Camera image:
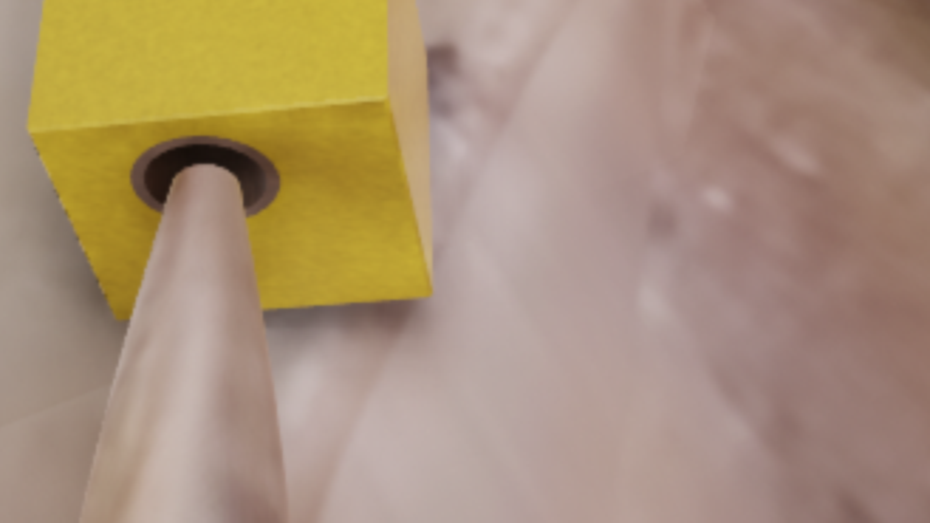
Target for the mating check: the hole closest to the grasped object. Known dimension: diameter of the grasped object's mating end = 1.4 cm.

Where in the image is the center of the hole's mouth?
x=205, y=181

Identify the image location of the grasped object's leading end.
x=206, y=177

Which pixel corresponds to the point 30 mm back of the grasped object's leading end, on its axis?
x=194, y=367

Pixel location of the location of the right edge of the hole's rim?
x=266, y=184

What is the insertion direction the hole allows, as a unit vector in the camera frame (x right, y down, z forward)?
[0.03, -0.78, 0.63]

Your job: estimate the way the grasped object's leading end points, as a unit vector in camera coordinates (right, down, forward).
[0.02, -0.68, 0.74]

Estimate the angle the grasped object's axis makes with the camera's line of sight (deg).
46°

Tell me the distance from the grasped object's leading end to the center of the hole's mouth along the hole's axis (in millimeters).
6.4 mm

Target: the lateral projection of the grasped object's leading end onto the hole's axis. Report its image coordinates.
x=202, y=221

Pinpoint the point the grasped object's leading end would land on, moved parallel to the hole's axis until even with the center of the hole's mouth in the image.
x=209, y=136

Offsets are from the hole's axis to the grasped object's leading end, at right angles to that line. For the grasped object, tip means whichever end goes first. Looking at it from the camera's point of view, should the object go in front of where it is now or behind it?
behind

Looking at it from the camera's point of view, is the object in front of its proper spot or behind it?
front

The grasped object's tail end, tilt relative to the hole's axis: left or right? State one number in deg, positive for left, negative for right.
0

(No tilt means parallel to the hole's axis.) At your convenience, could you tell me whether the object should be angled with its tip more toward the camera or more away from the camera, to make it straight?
Toward

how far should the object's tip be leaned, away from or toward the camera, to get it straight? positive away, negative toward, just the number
-9°
